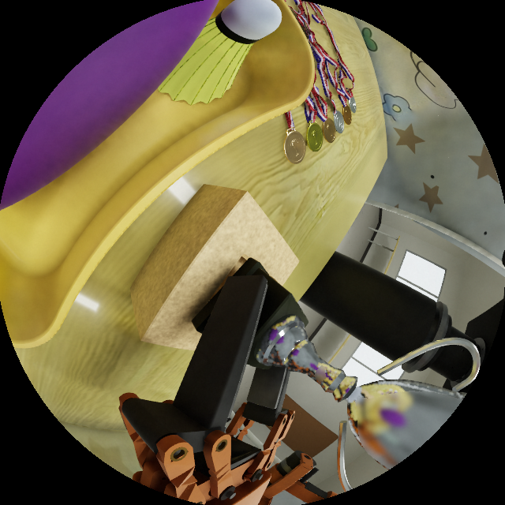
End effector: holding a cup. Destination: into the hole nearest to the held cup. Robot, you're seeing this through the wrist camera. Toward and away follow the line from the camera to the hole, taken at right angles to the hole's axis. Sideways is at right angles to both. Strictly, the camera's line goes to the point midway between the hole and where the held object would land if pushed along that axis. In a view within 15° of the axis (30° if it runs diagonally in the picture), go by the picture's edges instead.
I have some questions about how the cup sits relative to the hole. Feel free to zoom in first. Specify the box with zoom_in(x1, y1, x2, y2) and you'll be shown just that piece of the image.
zoom_in(130, 180, 400, 450)
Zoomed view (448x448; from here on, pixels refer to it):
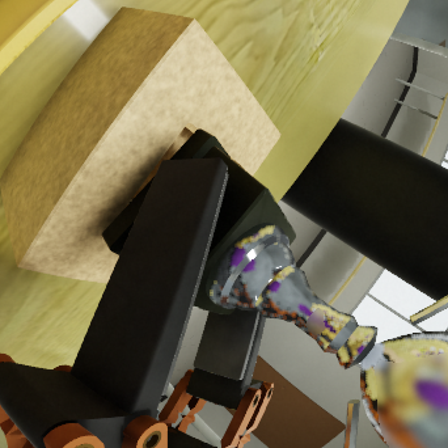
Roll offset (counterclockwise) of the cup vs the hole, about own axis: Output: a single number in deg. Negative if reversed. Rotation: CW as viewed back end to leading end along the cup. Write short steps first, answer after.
Across its leading end, its midline runs from (140, 258) to (226, 162)
Matched to the hole, that would run from (148, 261) to (221, 157)
So it's rolled about 10° clockwise
So: -10
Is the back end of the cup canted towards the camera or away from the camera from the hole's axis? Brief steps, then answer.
If it were straight, the cup would be seen about 55° from end-on
It's seen about 49° from end-on
Its back end leans 55 - 49 = 6° towards the camera, so its leading end points away from the camera
So: towards
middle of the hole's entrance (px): (182, 201)
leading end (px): (184, 211)
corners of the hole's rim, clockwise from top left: (189, 121), (246, 169), (179, 257), (101, 239)
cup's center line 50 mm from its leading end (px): (280, 292)
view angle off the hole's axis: 53°
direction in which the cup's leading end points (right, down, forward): [-0.60, -0.30, 0.74]
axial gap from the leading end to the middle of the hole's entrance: 3.8 mm
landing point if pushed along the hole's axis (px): (178, 205)
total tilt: 6°
